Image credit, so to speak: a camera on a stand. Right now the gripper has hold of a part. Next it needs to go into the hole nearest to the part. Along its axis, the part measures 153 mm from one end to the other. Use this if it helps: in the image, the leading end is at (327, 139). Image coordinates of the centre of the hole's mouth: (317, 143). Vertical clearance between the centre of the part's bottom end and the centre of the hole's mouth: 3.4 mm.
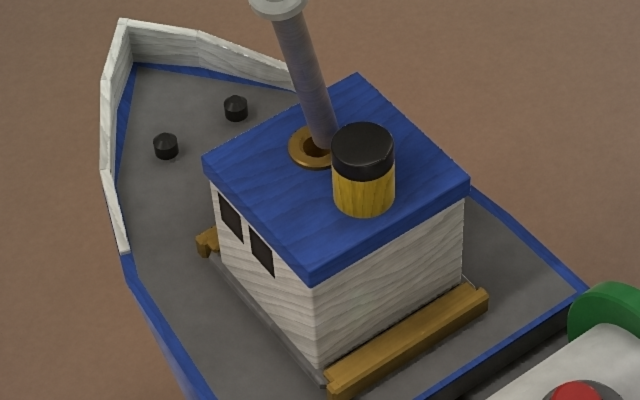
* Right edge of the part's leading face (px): (340, 138)
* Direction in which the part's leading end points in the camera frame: [0.16, 0.44, 0.88]
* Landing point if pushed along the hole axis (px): (328, 148)
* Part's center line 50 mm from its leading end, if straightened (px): (319, 6)
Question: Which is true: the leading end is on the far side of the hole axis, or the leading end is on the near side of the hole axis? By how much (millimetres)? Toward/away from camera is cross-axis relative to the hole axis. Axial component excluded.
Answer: Near side, 2 mm
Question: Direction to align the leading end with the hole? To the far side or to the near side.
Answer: Far side
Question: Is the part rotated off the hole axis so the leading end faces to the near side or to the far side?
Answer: Far side
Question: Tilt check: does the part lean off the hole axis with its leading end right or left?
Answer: Right
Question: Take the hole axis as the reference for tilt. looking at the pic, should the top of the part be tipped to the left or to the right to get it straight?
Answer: right
